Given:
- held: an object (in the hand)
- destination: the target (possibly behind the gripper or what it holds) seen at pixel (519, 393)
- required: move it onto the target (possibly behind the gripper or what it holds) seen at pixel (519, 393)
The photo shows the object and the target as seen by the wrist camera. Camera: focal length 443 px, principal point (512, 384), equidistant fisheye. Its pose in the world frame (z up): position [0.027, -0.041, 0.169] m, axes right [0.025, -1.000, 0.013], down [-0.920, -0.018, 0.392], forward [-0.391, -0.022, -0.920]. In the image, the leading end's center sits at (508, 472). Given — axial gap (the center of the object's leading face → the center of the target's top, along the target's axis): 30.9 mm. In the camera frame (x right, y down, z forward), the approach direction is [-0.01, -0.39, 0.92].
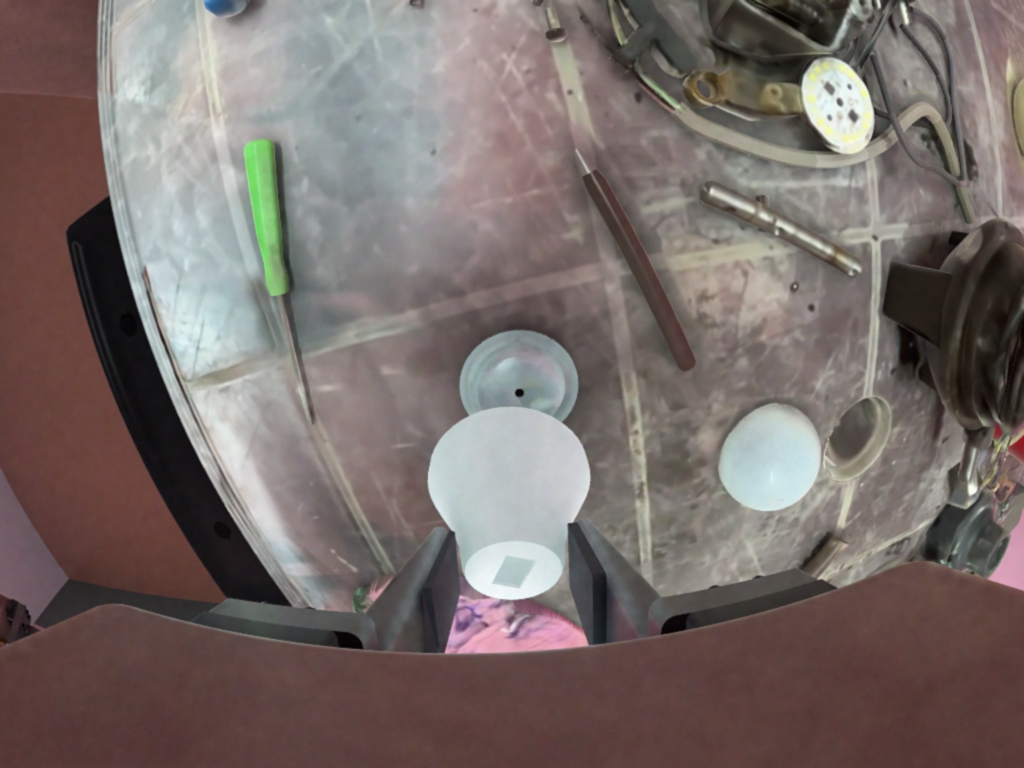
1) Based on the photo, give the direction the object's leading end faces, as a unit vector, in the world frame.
[0.08, 0.02, -1.00]
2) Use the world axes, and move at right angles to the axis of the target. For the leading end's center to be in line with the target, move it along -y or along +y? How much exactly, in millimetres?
-y, 4 mm
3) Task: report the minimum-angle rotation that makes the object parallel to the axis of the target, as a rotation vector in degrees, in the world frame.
[-1, 5, 0]
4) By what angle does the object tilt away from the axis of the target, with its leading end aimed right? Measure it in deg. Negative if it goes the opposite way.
-1
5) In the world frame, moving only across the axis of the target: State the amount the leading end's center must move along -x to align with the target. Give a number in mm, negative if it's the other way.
-18
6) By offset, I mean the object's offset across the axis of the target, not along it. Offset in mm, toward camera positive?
-18 mm
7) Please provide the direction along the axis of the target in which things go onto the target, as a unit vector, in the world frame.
[0.00, 0.00, -1.00]
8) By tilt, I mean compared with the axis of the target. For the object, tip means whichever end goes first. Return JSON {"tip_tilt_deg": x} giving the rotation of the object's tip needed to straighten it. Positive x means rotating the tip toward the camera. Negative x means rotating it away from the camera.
{"tip_tilt_deg": -5}
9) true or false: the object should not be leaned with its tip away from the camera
false
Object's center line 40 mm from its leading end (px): (512, 554)
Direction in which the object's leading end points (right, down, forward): [-0.04, -0.46, 0.89]
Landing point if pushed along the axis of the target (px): (508, 431)
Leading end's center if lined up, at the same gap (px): (522, 429)
